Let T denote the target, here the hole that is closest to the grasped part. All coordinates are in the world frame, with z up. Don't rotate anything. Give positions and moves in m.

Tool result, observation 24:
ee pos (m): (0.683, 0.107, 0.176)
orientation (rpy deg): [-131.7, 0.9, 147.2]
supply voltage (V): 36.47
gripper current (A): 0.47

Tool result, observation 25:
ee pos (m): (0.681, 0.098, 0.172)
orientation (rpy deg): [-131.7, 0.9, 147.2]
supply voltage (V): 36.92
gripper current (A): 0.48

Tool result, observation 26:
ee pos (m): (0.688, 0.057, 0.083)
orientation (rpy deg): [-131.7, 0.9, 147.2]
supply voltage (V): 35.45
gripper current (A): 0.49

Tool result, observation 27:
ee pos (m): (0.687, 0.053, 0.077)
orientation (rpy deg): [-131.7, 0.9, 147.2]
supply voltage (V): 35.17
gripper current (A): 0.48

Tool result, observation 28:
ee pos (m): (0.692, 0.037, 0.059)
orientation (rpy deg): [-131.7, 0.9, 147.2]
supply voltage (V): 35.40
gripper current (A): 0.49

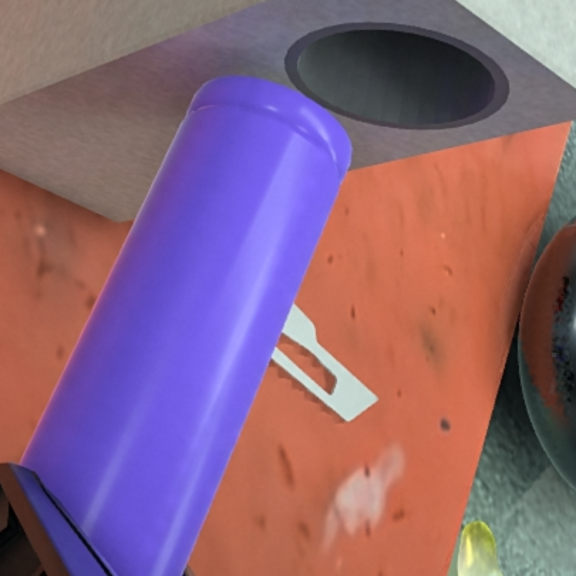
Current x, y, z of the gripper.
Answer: (0.692, 0.037, 0.059)
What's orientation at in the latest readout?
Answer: [-131.7, 0.9, 147.2]
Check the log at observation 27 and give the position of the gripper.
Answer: (0.687, 0.053, 0.077)
